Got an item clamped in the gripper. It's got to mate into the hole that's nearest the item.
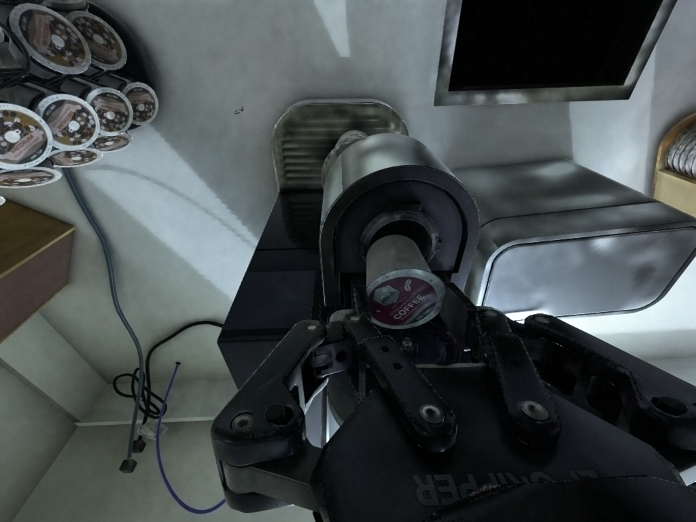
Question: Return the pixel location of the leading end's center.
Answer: [392, 256]

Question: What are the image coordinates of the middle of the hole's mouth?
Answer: [400, 248]

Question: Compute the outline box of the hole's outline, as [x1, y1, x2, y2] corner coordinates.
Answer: [369, 220, 431, 272]

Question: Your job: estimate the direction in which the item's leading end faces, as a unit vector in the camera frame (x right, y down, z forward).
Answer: [-0.02, -0.61, 0.79]

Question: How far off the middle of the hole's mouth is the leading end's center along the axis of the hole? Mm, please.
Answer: 7.6 mm

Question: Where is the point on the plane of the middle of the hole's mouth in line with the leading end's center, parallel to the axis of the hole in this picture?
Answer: [390, 250]

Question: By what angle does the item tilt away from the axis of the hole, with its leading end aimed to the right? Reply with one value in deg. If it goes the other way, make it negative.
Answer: 1

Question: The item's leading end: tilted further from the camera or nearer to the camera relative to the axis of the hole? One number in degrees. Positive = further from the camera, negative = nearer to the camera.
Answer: -1

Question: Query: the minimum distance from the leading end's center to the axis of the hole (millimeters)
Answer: 6.8 mm
